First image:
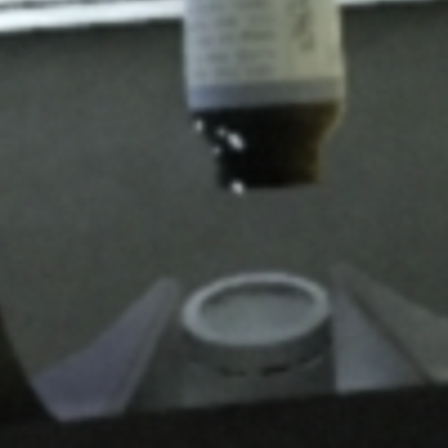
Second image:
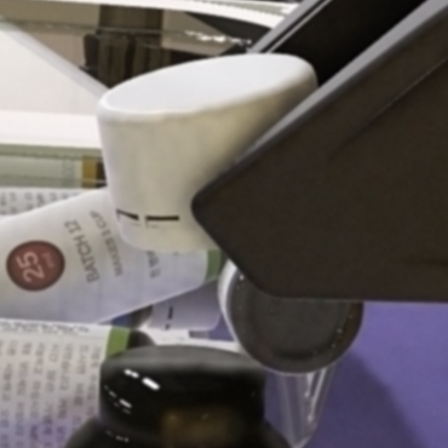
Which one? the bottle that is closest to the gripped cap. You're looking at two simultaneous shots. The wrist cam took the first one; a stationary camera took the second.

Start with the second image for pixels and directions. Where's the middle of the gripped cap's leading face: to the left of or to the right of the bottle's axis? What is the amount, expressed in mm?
Right, 3.4 mm
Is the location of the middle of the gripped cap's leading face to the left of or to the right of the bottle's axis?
Right
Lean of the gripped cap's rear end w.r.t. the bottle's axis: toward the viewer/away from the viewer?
Toward
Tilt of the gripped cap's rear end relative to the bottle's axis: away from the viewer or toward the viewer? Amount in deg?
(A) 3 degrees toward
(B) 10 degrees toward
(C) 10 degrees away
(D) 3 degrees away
A
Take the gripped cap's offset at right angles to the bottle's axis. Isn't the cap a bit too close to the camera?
No
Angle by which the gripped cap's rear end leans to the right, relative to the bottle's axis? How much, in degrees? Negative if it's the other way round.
-13
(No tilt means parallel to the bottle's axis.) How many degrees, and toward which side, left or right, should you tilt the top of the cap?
13 degrees, right
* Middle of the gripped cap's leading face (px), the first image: [256, 306]
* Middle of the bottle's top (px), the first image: [271, 183]
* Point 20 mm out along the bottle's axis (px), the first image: [279, 345]
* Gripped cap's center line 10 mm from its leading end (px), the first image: [260, 387]
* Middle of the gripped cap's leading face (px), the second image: [228, 215]
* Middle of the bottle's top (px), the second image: [183, 369]
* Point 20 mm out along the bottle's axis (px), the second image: [194, 167]
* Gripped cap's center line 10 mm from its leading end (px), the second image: [209, 116]
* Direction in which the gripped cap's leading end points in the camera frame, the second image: [0.15, 0.96, 0.25]
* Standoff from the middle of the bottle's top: 14.6 mm
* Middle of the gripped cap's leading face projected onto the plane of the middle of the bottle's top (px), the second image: [220, 359]
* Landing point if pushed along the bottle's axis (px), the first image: [251, 187]
